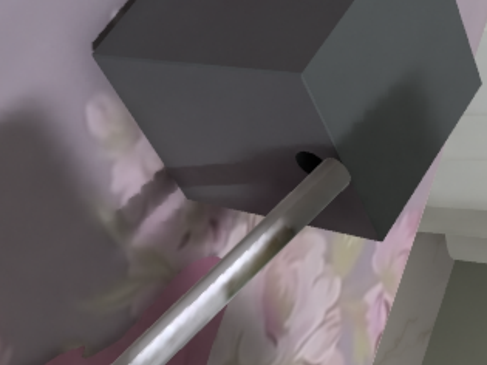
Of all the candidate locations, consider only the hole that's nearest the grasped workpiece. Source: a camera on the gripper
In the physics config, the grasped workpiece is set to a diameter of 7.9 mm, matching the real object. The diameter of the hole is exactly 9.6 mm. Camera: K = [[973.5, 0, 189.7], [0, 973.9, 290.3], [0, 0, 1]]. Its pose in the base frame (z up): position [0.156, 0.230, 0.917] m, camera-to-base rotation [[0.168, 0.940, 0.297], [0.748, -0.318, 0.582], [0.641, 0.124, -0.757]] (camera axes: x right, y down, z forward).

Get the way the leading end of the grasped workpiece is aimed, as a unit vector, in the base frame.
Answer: [-0.41, 0.91, 0.12]
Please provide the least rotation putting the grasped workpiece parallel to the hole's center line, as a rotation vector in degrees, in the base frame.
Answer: [-6, -4, 8]
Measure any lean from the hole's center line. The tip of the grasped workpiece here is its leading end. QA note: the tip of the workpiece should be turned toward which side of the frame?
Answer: Left
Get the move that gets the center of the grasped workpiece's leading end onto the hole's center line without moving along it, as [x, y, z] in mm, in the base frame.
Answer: [0.4, 0.2, -9.5]
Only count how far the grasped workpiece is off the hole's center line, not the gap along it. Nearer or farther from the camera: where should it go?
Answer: farther
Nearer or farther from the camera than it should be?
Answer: nearer
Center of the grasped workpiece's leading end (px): (337, 170)
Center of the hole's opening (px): (312, 165)
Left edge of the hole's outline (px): (296, 154)
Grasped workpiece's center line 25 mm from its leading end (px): (267, 239)
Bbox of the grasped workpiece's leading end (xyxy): [324, 157, 351, 184]
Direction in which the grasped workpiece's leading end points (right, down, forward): [0.69, -0.66, 0.32]
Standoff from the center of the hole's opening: 1.9 mm
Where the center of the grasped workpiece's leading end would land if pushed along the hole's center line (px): (341, 165)
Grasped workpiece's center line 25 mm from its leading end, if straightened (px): (283, 252)
